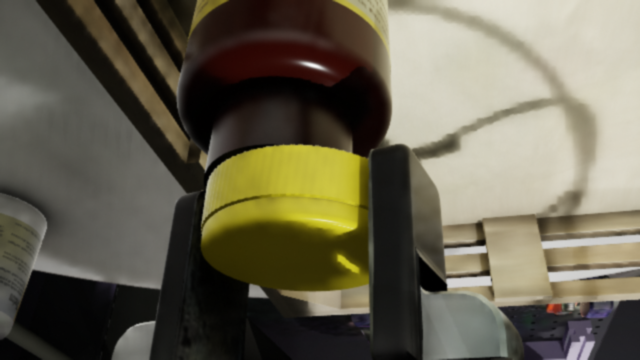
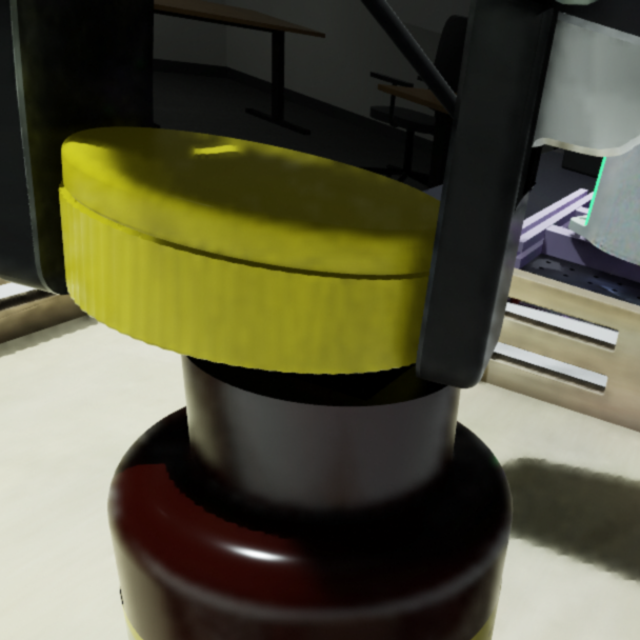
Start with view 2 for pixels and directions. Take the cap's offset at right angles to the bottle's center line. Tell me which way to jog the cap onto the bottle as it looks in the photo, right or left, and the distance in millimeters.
Right, 6.1 millimeters

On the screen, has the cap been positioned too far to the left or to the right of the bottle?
It has been positioned too far to the left.

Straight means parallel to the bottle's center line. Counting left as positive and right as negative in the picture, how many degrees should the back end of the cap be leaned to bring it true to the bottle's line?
3°

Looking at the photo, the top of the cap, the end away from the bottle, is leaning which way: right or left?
right

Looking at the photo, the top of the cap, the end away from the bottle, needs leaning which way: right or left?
left

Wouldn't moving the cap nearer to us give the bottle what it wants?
Yes

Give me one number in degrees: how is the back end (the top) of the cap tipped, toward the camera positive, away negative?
-3°

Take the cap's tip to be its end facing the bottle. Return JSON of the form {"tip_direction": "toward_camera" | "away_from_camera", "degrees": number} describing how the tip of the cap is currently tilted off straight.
{"tip_direction": "toward_camera", "degrees": 3}
